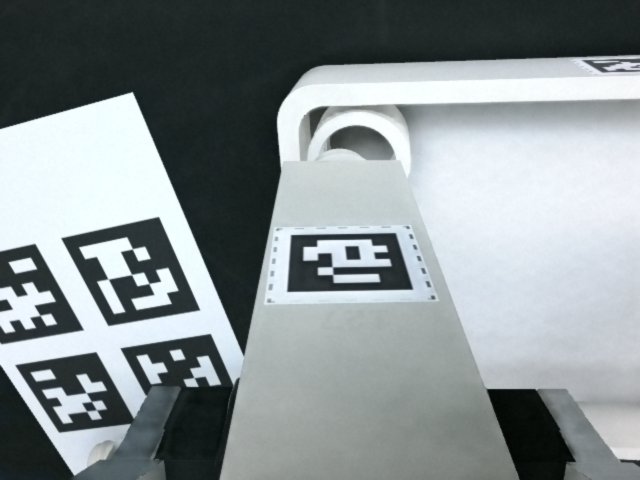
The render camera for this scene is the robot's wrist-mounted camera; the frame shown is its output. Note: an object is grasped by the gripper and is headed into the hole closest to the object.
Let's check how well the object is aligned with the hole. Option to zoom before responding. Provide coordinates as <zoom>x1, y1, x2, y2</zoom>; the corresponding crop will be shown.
<zoom>220, 40, 510, 330</zoom>
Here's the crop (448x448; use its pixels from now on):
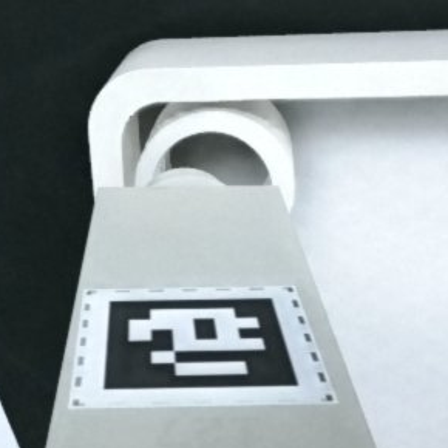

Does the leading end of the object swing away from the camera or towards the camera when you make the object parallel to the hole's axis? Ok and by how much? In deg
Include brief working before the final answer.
If it were straight, the object would be seen about 22° from end-on
It's seen about 21° from end-on
Its rear end leans 22 - 21 = 1° towards the camera, so its leading end points away from the camera
Answer: 1° towards

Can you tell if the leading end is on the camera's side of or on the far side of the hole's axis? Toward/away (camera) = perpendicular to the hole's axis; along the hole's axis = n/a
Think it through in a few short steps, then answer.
Leading end at [184, 214], hole at [211, 190]
Gap along the axis ≈ 6.1 mm
Pushed straight in, it lands at [186, 203]
Its miss has a component of 17.8 px away from the camera
Scale that way ≈ 4.61 px/mm
Offset = 17.8 / 4.61 = 3.9 mm
Answer: Far side

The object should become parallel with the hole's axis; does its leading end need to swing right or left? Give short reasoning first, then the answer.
Leading end at [184, 214]
50 mm back along its center line: [192, 337]
If it were straight, that would be at [154, 338]
The difference has a component of 36.6 px right
At about 6.77 px/mm, that's 36.6 / 6.77 = 5.4 mm
Its rear end leans asin(5.4 / 50) = 6° that way, so its leading end points left
Answer: Right
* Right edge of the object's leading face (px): [233, 222]
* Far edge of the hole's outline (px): [199, 244]
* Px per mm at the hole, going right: 4.9
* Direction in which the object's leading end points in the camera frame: [0.01, -0.46, 0.89]
